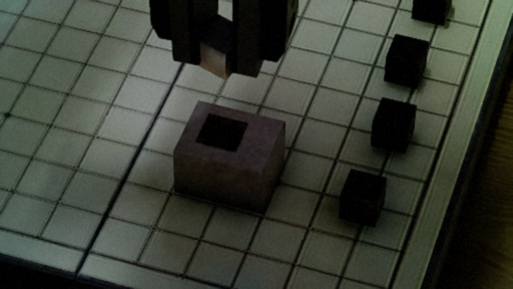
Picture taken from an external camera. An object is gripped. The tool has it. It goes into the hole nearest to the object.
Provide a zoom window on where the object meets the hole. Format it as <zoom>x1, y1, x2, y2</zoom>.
<zoom>100, 10, 290, 200</zoom>
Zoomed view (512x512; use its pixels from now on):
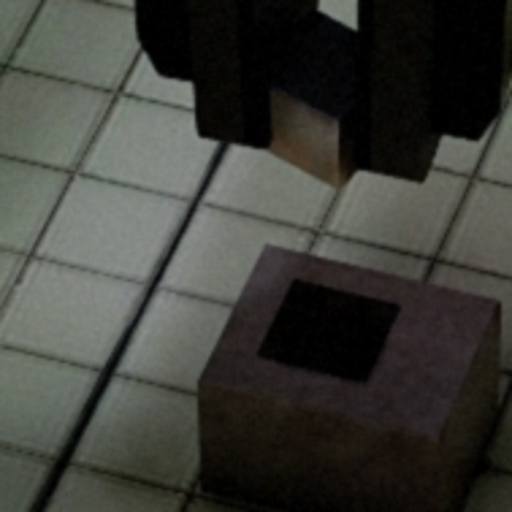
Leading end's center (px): [326, 133]
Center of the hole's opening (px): [329, 330]
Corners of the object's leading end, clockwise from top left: [313, 76], [402, 124], [339, 191], [249, 143]
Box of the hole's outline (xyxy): [255, 278, 401, 383]
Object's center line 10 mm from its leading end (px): [325, 67]
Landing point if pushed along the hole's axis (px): [327, 332]
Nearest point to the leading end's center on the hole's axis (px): [328, 132]
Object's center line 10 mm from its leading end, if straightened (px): [326, 61]
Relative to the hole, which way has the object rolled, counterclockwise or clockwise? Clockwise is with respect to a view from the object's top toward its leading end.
Clockwise
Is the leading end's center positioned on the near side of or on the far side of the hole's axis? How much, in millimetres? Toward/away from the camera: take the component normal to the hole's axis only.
0 mm
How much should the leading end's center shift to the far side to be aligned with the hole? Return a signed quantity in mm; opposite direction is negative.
0
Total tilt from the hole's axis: 5°
